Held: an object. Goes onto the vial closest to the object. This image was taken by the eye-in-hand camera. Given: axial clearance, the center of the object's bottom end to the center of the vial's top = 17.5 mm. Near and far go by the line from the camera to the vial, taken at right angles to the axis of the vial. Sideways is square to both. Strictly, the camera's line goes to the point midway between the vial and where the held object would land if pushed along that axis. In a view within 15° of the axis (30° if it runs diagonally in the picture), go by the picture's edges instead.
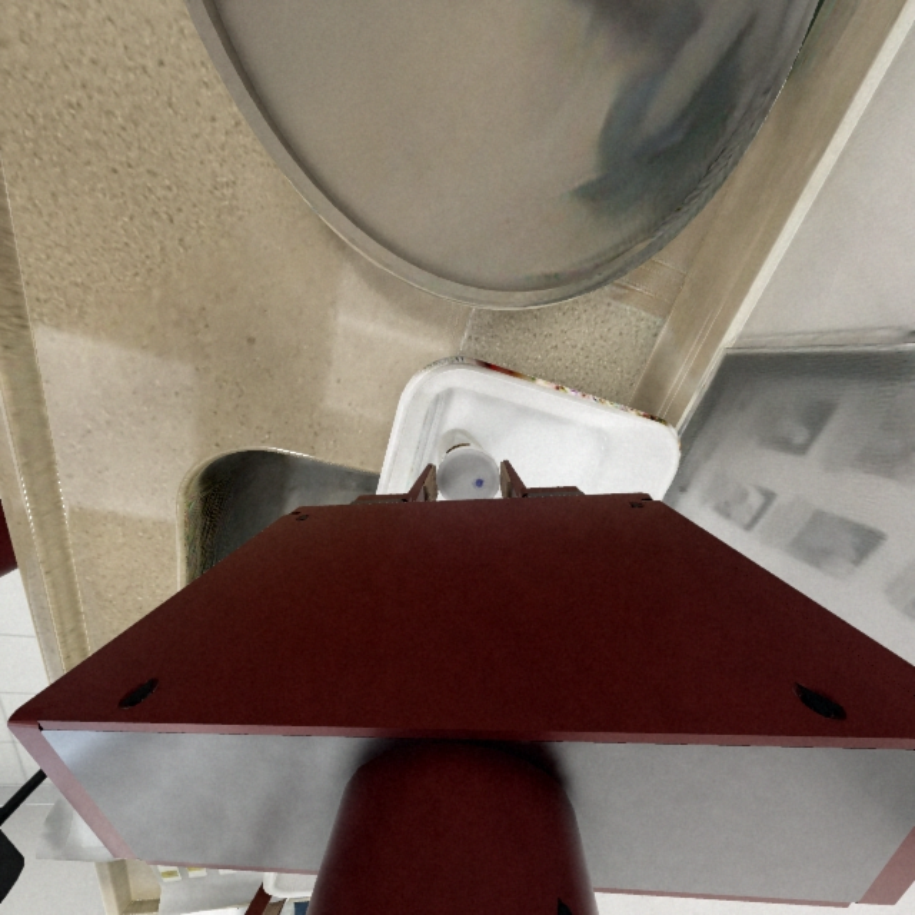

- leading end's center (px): [468, 475]
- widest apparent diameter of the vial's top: 52 px
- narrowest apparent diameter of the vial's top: 47 px
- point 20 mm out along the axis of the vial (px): [468, 477]
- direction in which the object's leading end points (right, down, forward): [0.06, -0.25, 0.97]
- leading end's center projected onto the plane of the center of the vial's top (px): [464, 466]
